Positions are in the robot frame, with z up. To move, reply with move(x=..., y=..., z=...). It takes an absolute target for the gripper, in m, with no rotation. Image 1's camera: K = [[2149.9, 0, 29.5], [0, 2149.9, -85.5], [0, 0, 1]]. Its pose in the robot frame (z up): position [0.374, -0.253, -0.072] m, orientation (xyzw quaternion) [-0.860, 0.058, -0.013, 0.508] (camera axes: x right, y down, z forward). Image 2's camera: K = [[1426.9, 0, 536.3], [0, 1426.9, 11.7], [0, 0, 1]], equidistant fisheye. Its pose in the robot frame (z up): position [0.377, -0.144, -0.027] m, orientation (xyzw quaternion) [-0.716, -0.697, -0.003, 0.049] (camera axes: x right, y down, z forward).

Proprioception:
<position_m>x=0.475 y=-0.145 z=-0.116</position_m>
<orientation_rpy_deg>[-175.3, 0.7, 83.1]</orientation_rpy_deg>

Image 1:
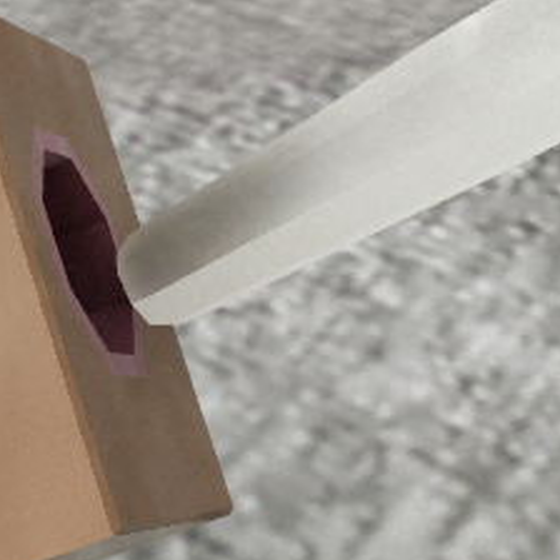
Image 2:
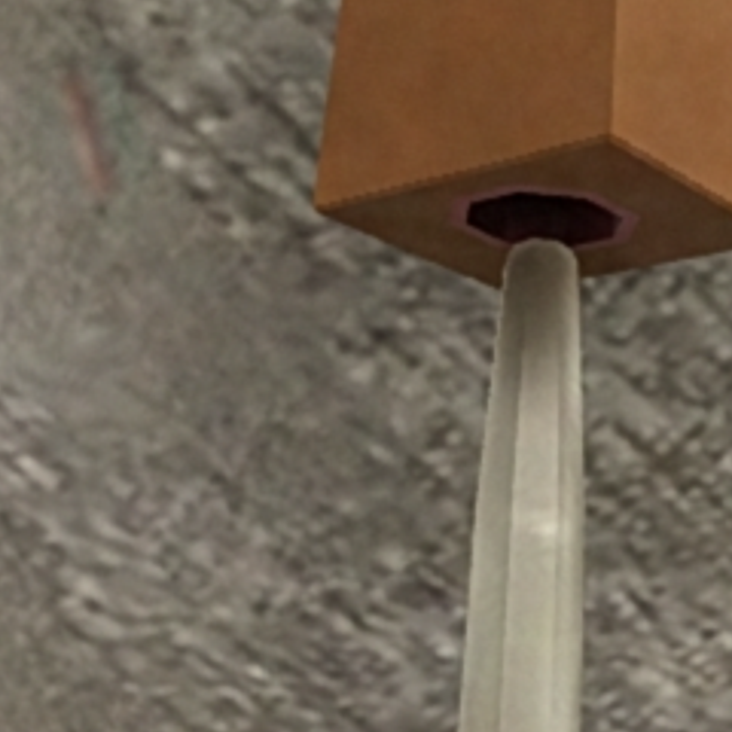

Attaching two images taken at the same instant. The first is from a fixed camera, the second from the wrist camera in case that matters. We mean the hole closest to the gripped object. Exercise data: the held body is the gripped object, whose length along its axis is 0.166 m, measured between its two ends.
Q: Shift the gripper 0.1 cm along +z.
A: move(x=0.475, y=-0.145, z=-0.115)
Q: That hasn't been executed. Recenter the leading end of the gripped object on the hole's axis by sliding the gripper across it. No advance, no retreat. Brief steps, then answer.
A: Now at x=0.475 y=-0.145 z=-0.116
Move by x=-0.002 y=0.000 z=0.004
x: 0.475 - 0.002 = 0.473
y: -0.145 + 0.000 = -0.145
z: -0.116 + 0.004 = -0.112
So: move(x=0.473, y=-0.145, z=-0.112)
